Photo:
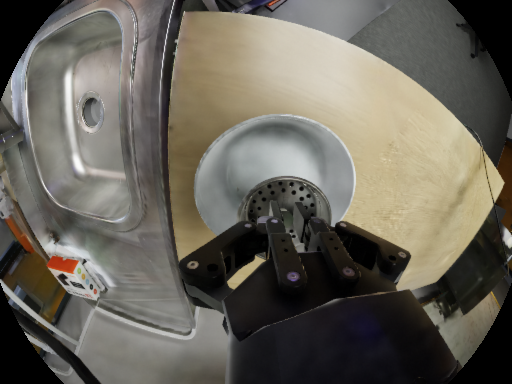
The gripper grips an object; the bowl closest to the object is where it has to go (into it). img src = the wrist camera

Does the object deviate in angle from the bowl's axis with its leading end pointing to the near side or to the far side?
far side

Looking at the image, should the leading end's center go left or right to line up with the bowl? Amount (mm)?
left, 1 mm

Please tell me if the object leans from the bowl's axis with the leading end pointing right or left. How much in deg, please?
0°

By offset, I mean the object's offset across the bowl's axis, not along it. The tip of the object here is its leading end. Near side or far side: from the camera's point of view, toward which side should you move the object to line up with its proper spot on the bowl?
Far side

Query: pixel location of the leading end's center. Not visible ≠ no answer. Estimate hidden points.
(282, 212)

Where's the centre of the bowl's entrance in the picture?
(278, 200)

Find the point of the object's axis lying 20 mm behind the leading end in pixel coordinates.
(284, 222)

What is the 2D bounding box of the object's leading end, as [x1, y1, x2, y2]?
[247, 178, 316, 241]

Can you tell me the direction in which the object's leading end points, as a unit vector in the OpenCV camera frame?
[0.04, -0.33, 0.94]

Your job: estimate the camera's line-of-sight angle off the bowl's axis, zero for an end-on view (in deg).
35°

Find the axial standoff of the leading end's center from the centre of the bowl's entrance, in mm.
26 mm

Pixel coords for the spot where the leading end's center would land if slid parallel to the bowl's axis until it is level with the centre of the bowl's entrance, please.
(279, 197)
